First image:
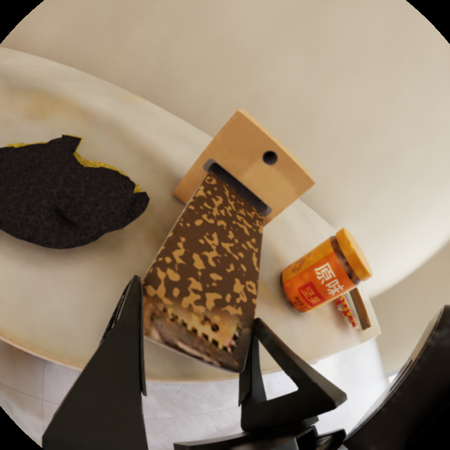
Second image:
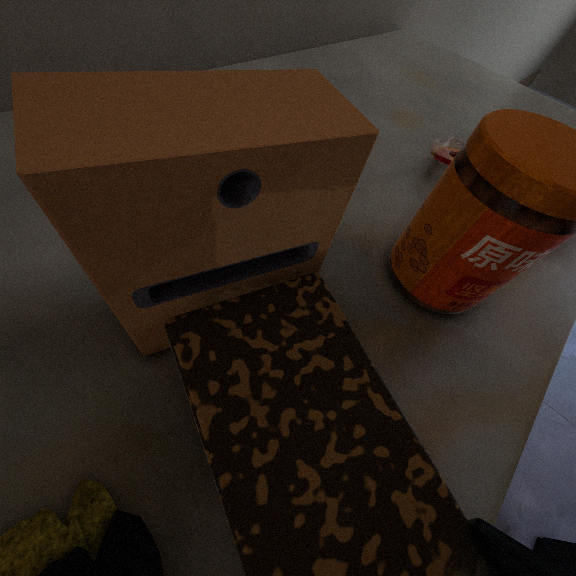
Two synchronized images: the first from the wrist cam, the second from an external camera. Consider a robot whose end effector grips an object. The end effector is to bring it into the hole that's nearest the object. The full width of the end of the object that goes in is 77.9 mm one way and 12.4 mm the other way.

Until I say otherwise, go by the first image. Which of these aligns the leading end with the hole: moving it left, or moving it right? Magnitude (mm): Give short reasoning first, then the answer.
Leading end at (236, 197), hole at (238, 189)
Gap along the axis ≈ 11.9 mm
Pushed straight in, it lands at (237, 192)
Its miss has a component of 0.5 px left
Scale that way ≈ 0.92 px/mm
Offset = 0.5 / 0.92 = 0.5 mm
So: Right, 0.5 mm
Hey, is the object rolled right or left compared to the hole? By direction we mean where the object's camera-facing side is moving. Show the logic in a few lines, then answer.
Across its leading end, its midline runs from (208, 173) to (261, 219)
Matched to the hole, that would run from (207, 174) to (262, 218)
So it's rolled about 2° right
So: Right
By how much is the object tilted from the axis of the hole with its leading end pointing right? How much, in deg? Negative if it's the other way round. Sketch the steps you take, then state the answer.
Leading end at (236, 197)
50 mm back along its center line: (226, 227)
If it were straight, that would be at (228, 224)
The difference has a component of 1.1 px left
At about 1.19 px/mm, that's 1.1 / 1.19 = 0.9 mm
Its back end leans asin(0.9 / 50) = 1° that way, so its leading end points right
So: 1
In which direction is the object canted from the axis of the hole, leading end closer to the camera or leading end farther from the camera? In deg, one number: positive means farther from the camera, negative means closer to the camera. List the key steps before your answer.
Leading end at (236, 197)
50 mm back along its center line: (226, 227)
If it were straight, that would be at (228, 224)
The difference has a component of 3.6 px farther from the camera
At about 0.95 px/mm, that's 3.6 / 0.95 = 3.8 mm
Its back end leans asin(3.8 / 50) = 4° that way, so its leading end points closer to the camera
So: -4
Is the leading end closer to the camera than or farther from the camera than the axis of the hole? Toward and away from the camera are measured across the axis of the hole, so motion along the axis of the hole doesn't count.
Farther
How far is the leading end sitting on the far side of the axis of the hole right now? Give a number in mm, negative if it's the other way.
4.2
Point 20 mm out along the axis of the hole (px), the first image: (236, 197)
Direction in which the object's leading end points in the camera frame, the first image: [0.20, -0.63, 0.75]
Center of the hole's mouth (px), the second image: (236, 272)
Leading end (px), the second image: (248, 295)
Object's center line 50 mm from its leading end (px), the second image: (294, 396)
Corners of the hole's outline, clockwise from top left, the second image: (145, 288), (310, 243), (304, 260), (152, 304)
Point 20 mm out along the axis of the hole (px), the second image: (252, 306)
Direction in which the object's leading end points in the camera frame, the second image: [-0.44, -0.82, 0.36]
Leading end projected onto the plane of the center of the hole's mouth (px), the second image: (239, 276)
